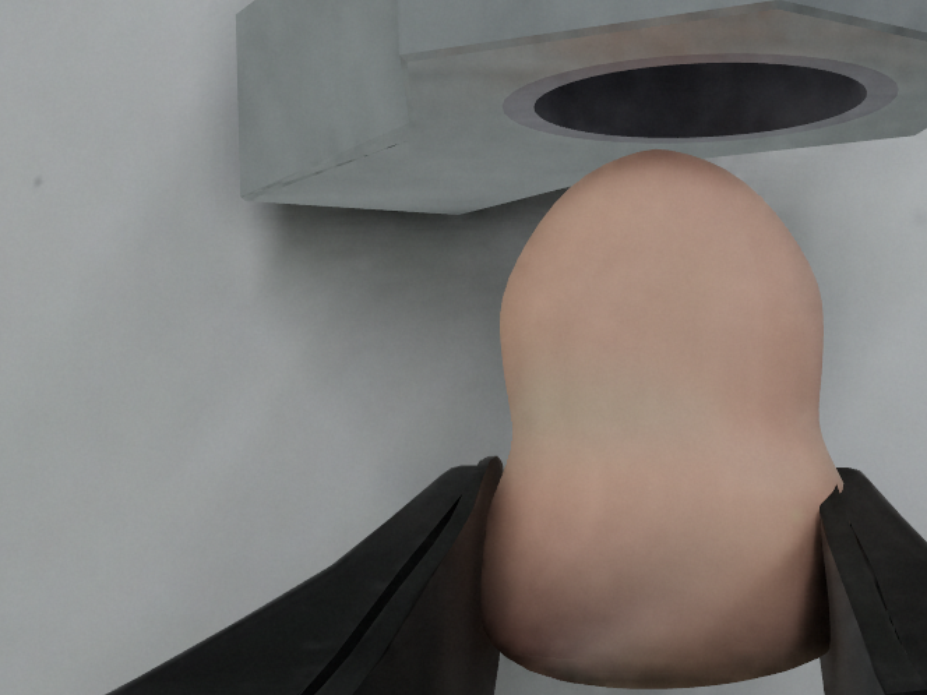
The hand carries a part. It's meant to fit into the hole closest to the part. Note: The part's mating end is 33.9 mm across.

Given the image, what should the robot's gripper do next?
Move the part 5 mm right and 7 mm away from the camera. Then slide it straight in.
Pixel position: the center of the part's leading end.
(654, 148)
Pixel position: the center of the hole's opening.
(700, 104)
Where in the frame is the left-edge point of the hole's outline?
(534, 111)
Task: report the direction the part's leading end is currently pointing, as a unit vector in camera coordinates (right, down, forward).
[-0.05, -1.00, 0.06]
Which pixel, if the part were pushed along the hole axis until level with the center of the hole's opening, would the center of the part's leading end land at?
(652, 92)
